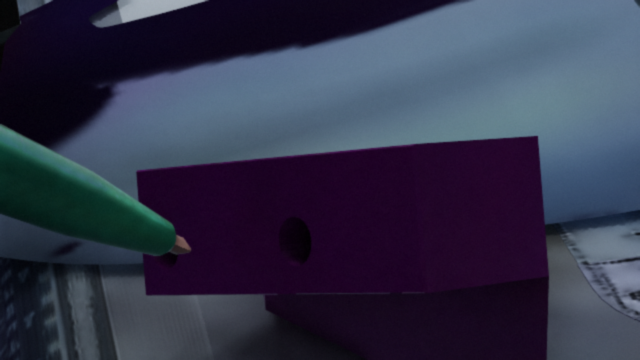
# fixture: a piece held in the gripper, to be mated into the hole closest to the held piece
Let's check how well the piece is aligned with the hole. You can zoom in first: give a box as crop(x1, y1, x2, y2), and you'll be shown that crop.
crop(0, 20, 340, 360)
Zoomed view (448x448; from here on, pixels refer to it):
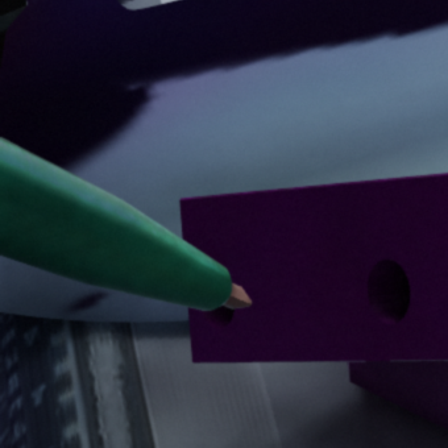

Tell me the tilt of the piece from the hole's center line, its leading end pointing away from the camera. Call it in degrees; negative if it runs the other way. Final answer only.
+12

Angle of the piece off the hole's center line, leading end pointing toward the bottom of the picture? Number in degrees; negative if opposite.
+20

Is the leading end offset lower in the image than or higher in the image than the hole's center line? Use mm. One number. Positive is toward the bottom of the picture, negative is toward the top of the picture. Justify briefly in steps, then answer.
Leading end at [249, 303], hole at [388, 291]
Gap along the axis ≈ 32.9 mm
Pushed straight in, it lands at [398, 287]
Its miss has a component of 3.2 px toward the top of the picture
Scale that way ≈ 5.69 px/mm
Offset = 3.2 / 5.69 = 0.6 mm
So: -0.6

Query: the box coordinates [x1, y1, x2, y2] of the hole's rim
[367, 259, 410, 324]

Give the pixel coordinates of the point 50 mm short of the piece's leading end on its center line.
[34, 212]

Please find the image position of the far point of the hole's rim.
[367, 293]

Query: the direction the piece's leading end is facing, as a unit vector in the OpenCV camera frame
[0.60, 0.30, 0.74]

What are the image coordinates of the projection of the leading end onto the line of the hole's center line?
[239, 307]
